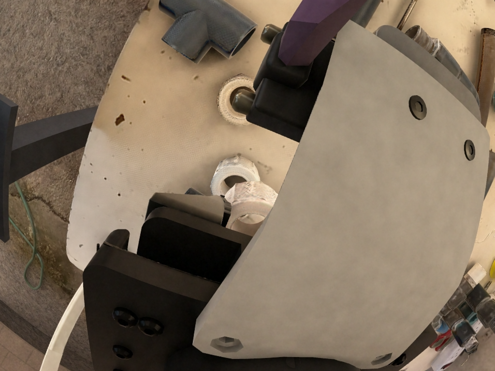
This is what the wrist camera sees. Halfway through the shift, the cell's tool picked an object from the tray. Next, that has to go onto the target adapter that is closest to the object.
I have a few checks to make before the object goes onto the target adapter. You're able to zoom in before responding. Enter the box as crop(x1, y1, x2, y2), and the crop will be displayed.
crop(190, 120, 330, 260)
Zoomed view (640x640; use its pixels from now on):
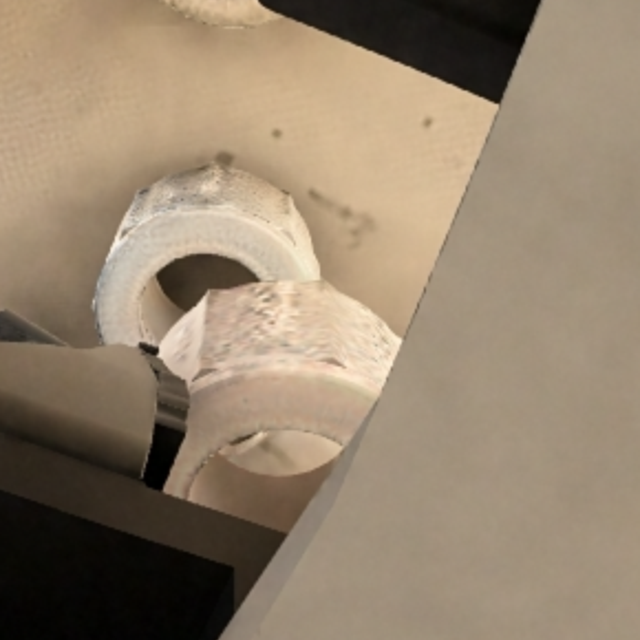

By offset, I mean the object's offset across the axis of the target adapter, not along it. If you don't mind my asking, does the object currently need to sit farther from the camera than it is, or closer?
farther

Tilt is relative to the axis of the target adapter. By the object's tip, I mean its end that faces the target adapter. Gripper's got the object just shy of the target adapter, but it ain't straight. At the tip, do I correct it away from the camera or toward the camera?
Away

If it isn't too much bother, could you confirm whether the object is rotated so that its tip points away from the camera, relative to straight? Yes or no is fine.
No

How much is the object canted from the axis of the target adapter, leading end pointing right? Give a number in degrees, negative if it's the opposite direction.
-0.6

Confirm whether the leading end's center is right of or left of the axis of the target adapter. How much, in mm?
12.0 mm right

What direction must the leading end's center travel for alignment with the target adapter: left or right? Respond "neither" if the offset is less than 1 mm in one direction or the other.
Left
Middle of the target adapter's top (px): [205, 317]
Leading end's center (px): [279, 405]
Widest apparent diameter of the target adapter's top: 224 px
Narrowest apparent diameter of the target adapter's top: 204 px
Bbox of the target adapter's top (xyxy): [95, 210, 317, 415]
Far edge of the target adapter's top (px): [200, 417]
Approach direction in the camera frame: [0.01, -0.37, 0.93]
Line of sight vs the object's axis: 28.4°
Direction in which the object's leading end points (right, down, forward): [0.00, -0.40, 0.92]
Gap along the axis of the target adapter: 35.9 mm
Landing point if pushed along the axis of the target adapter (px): [278, 307]
